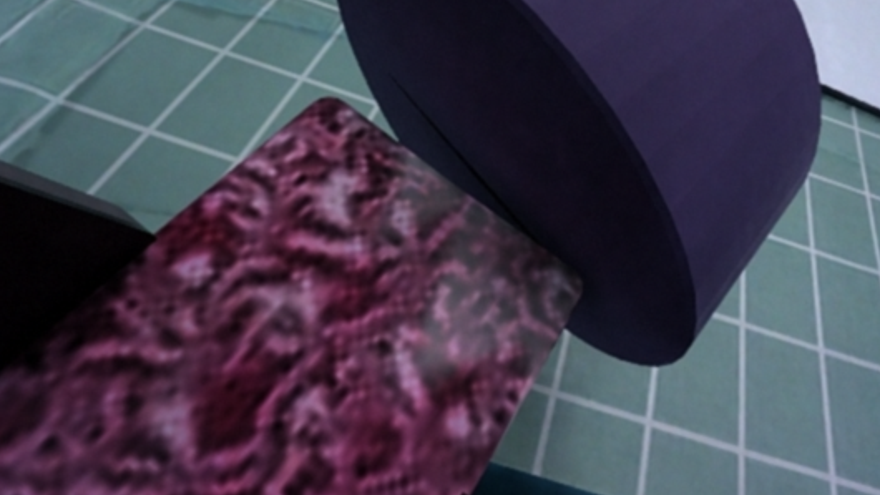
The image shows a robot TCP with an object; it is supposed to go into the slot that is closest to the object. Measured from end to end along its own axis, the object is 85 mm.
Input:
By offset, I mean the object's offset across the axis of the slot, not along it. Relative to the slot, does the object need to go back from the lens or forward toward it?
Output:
Back from the lens, 6 mm.
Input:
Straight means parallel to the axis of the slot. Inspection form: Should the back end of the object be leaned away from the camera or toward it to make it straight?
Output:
The back end should be leaned 2° away from the camera.
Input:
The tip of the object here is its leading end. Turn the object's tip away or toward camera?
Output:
toward
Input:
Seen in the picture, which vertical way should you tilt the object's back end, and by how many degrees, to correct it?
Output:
Up, 13°
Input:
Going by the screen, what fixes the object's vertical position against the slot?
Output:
Bring it lower
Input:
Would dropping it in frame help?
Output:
Yes
